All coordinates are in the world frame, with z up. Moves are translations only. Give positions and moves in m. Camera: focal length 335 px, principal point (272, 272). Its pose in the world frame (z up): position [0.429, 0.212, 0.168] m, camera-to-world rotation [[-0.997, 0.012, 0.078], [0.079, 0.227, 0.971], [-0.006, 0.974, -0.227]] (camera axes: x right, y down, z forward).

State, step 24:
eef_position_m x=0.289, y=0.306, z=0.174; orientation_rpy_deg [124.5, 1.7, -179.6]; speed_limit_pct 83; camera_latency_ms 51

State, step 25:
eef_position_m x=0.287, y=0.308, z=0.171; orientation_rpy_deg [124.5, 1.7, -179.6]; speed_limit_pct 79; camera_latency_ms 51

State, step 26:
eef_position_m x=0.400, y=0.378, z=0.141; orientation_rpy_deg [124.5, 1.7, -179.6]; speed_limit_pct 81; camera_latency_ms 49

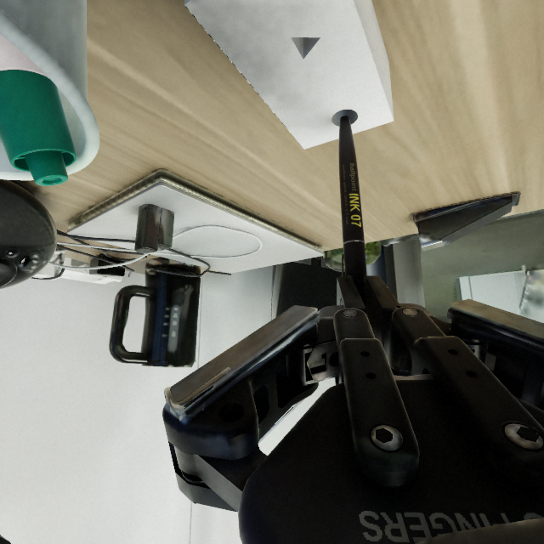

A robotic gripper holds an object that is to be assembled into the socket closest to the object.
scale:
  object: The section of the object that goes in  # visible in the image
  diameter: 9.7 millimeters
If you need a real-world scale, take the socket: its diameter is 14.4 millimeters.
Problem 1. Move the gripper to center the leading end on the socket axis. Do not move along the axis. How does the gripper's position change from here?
x=0.000, y=0.000, z=0.000

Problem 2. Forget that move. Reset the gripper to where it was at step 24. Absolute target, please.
x=0.289, y=0.306, z=0.174
